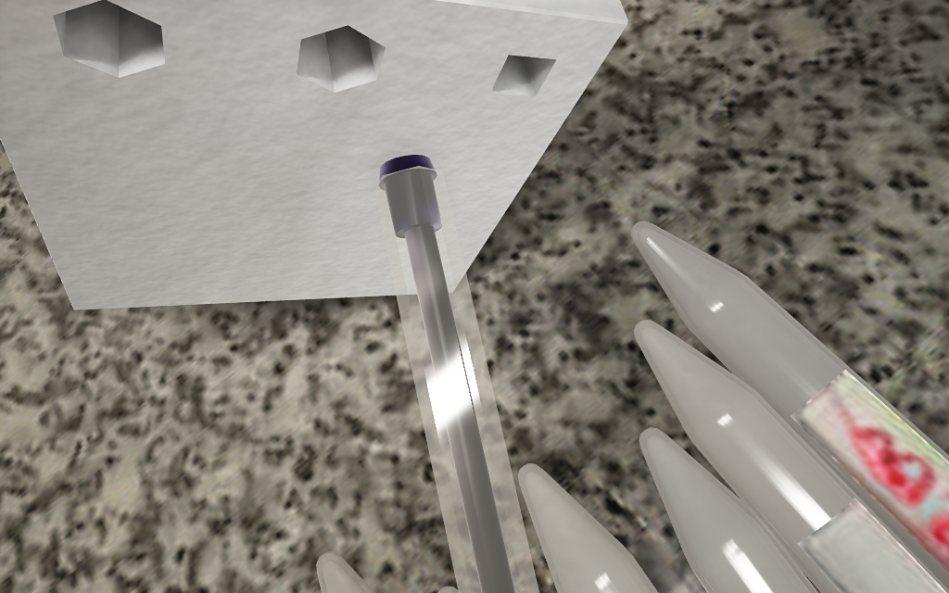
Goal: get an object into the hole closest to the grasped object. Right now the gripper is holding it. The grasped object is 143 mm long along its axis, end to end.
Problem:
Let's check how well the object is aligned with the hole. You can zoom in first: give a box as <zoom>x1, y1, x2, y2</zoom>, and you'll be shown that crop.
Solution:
<zoom>40, 0, 610, 570</zoom>
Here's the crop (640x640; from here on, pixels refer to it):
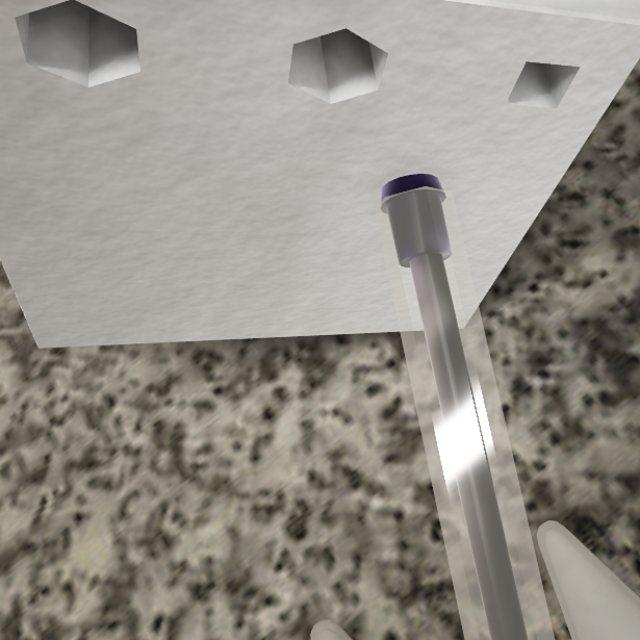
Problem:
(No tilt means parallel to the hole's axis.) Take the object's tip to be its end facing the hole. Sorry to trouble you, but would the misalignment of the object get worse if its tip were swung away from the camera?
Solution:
No
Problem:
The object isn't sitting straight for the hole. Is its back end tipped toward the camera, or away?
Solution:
Away
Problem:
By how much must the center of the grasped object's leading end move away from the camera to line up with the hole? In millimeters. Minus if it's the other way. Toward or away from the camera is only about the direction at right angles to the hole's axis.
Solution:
0.7
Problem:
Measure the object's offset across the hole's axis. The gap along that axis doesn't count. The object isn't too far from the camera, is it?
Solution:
No, it isn't.
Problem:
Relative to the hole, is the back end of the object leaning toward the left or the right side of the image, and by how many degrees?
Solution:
Toward the right side, 2 degrees
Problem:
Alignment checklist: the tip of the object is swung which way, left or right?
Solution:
left
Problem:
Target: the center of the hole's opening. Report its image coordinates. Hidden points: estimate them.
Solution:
(337, 68)
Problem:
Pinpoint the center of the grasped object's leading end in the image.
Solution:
(409, 184)
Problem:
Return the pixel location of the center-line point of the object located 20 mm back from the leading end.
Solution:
(451, 375)
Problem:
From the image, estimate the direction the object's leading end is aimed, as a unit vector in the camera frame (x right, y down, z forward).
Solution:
[-0.22, -0.96, 0.16]
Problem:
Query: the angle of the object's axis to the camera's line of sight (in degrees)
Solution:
69°
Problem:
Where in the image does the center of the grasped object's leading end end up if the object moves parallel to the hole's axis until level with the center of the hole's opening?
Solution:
(384, 57)
